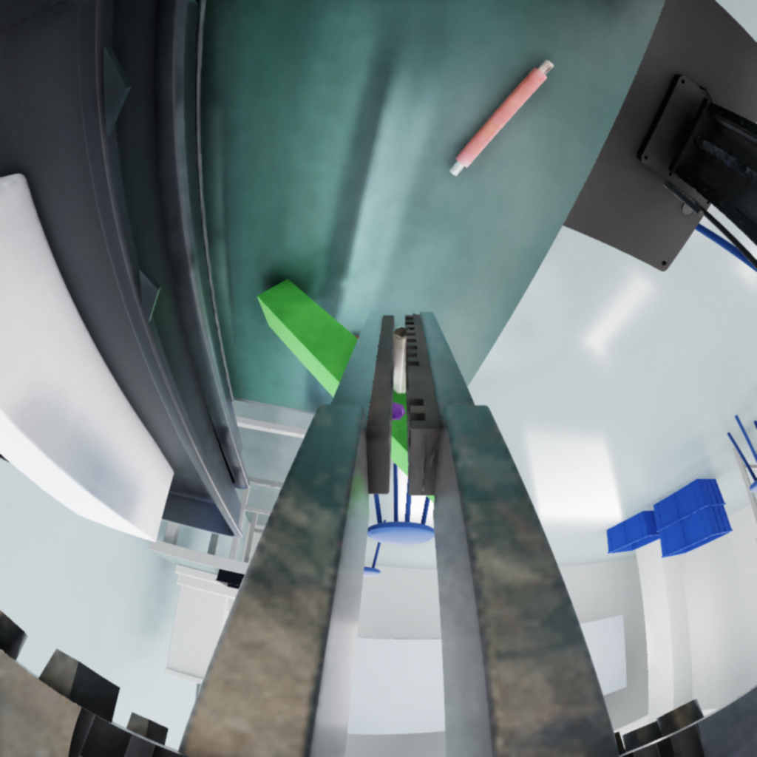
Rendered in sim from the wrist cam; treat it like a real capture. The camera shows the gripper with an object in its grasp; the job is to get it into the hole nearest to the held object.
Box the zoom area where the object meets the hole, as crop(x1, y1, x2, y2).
crop(320, 330, 460, 470)
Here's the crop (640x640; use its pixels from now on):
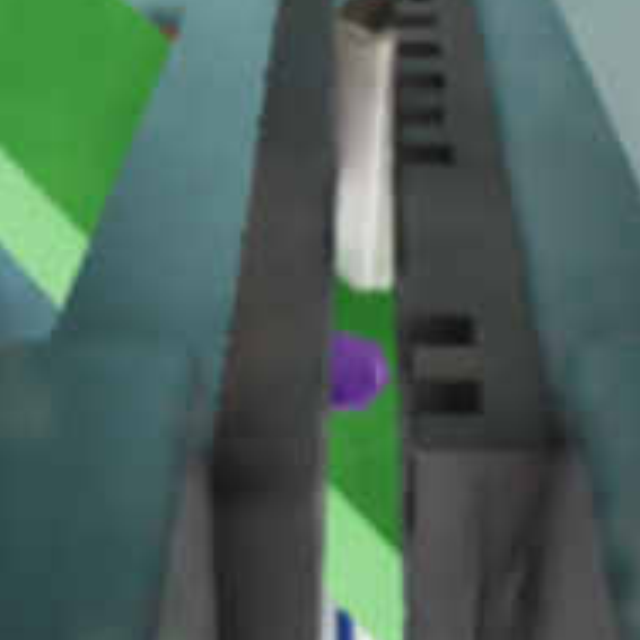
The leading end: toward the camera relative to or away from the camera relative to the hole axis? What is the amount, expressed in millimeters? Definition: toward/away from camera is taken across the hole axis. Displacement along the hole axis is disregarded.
Away, 3 mm
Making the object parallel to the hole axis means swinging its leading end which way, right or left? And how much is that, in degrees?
Right, 4°
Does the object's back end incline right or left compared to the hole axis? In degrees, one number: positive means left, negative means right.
-4
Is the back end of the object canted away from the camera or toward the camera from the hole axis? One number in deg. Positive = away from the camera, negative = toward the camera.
-1
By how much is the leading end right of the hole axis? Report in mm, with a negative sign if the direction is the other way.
2
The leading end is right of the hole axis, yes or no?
Yes
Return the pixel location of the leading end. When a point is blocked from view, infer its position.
(370, 265)
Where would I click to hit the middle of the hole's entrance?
(341, 372)
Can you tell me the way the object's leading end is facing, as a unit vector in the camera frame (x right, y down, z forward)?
[0.04, 0.62, 0.78]
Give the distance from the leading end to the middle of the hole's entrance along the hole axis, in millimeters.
6 mm
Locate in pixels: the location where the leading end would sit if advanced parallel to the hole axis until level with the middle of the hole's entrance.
(375, 322)
